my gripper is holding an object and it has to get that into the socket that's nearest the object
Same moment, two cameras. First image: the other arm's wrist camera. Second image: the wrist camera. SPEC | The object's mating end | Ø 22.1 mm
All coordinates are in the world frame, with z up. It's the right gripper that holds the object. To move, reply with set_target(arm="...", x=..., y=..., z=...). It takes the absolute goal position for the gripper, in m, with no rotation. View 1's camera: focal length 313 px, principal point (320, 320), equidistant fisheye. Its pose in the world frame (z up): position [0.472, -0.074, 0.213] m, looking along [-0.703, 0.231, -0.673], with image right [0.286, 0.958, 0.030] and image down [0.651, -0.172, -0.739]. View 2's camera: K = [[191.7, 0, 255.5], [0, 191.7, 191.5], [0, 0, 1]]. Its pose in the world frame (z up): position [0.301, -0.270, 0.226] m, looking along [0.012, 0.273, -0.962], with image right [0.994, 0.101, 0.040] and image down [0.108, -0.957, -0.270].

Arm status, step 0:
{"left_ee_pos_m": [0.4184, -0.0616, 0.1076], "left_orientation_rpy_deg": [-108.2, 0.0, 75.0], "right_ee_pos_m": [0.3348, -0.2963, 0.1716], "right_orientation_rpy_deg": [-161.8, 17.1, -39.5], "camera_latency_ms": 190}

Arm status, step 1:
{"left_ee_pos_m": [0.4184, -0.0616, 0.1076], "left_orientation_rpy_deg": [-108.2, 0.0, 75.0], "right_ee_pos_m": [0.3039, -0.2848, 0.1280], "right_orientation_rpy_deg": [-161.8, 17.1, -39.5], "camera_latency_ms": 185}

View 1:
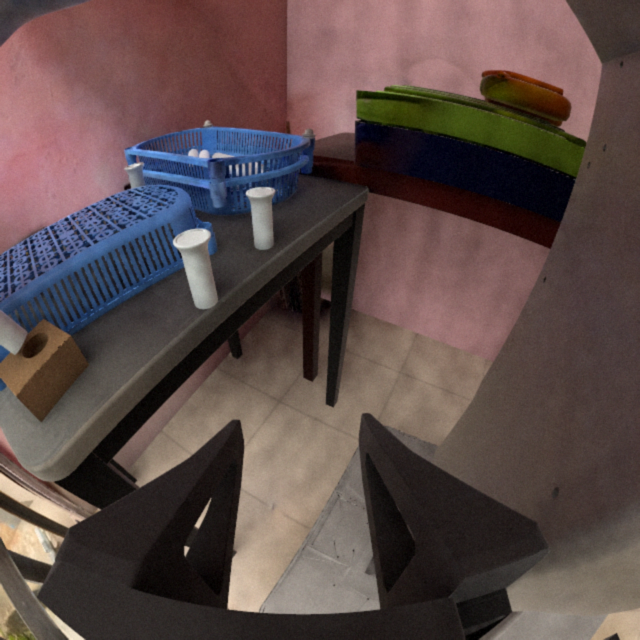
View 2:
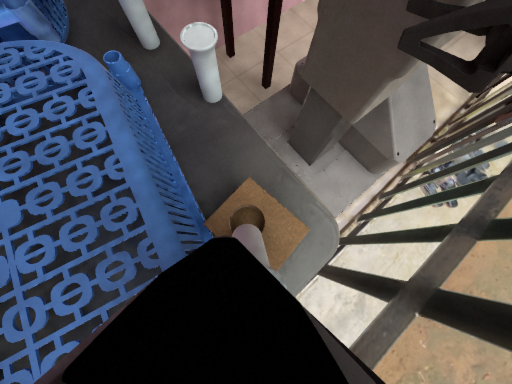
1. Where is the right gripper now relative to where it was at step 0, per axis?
[-0.0309, 0.0115, -0.0436]
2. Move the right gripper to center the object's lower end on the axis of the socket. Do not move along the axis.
set_target(arm="right", x=0.3026, y=-0.2724, z=0.1280)
